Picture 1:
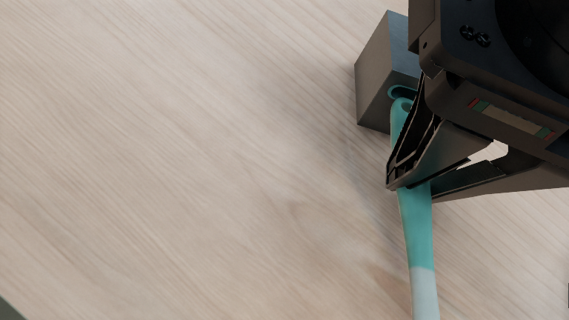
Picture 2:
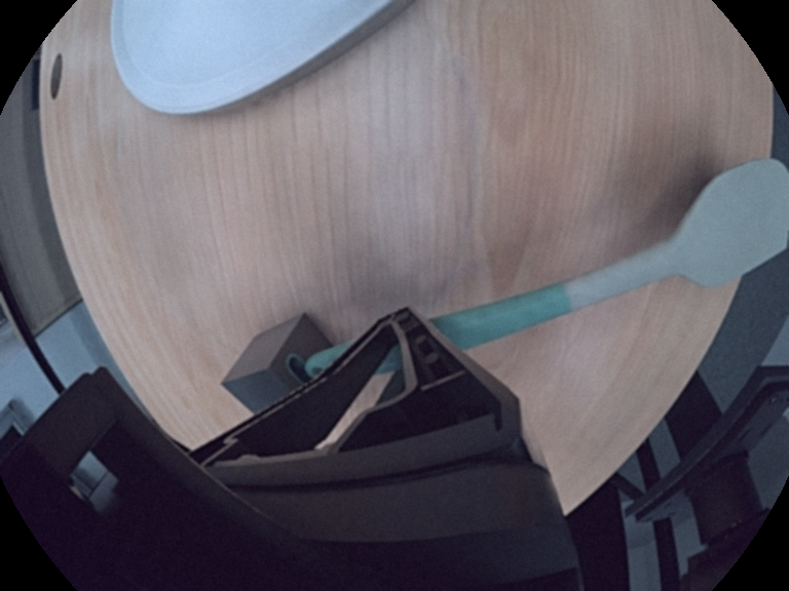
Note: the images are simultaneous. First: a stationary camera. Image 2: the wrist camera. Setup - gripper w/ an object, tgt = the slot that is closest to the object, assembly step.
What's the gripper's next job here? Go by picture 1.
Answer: Shift the object 2.2 mm right and 0.6 mm closer to the camera. Then slide it straight in.
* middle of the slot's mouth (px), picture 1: (409, 96)
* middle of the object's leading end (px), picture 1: (404, 100)
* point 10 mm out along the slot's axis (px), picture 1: (410, 110)
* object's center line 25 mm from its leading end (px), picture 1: (408, 136)
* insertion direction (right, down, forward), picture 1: [0.02, -0.71, 0.70]
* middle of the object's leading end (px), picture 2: (309, 371)
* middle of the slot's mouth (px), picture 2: (303, 372)
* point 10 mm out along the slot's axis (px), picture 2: (318, 368)
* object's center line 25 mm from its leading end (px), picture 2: (352, 360)
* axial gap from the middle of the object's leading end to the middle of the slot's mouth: 2.0 mm
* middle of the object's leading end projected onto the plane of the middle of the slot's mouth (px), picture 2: (306, 372)
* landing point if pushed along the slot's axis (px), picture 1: (404, 97)
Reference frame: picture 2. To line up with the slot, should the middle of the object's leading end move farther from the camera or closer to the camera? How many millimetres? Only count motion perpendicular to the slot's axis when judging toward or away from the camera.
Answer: 2.2 mm closer
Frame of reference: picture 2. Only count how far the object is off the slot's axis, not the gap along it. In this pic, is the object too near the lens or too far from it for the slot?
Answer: Too far
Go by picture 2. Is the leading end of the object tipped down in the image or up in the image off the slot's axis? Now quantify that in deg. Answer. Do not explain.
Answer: 2° up
